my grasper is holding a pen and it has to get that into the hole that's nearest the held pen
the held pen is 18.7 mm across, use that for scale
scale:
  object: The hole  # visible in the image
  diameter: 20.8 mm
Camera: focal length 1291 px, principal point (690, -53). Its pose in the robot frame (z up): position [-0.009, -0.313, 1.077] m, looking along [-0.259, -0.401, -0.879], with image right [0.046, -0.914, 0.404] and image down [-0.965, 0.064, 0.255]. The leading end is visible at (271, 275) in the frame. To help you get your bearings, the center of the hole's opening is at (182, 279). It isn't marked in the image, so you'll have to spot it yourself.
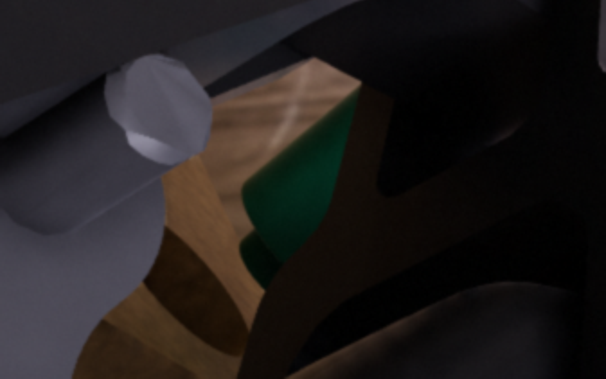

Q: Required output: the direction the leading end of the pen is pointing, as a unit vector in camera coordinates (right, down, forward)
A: [-0.74, 0.67, -0.07]

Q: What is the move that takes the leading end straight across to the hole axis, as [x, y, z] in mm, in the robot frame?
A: [4.3, 3.4, -1.9]

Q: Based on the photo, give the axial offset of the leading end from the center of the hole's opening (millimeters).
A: 6.7

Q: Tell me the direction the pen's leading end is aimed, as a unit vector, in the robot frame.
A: [-0.66, 0.75, -0.06]

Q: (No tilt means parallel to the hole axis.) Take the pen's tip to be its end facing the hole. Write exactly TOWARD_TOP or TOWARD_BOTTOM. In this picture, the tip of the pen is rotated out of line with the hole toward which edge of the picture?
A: TOWARD_BOTTOM

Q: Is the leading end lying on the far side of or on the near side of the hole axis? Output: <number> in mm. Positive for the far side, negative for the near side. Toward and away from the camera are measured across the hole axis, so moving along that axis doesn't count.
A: 0.6

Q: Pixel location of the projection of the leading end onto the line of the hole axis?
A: (233, 236)

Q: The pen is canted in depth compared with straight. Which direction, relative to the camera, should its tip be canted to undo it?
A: Toward the camera

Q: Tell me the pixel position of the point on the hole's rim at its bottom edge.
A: (248, 353)

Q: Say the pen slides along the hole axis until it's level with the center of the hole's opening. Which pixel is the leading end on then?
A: (220, 319)

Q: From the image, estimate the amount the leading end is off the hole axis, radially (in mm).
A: 5.8
